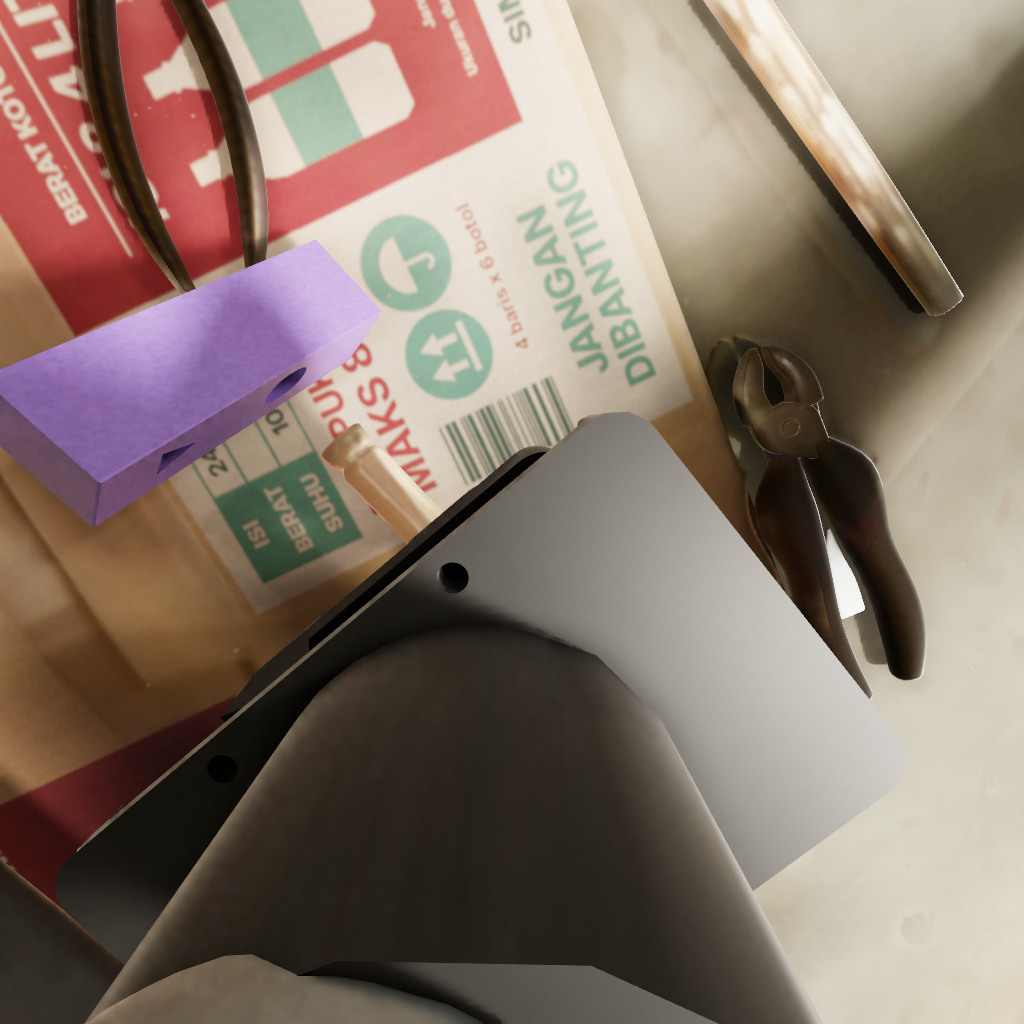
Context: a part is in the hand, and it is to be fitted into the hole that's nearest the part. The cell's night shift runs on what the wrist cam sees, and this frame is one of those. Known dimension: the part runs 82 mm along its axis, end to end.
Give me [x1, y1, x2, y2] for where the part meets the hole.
[190, 370, 410, 590]
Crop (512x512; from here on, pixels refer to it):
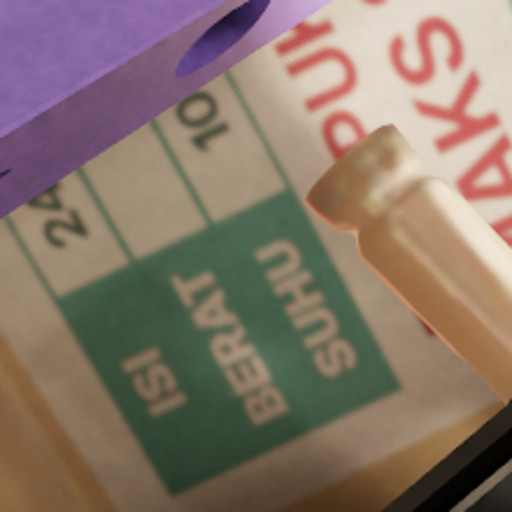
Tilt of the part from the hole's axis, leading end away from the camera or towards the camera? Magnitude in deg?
0°
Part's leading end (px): (345, 160)
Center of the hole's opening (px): (223, 35)
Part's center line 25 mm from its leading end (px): (484, 302)
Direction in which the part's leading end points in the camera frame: [-0.67, -0.72, -0.20]
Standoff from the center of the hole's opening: 21.4 mm
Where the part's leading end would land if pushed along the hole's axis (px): (219, 32)
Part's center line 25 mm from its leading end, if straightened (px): (485, 302)
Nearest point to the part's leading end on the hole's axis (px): (347, 161)
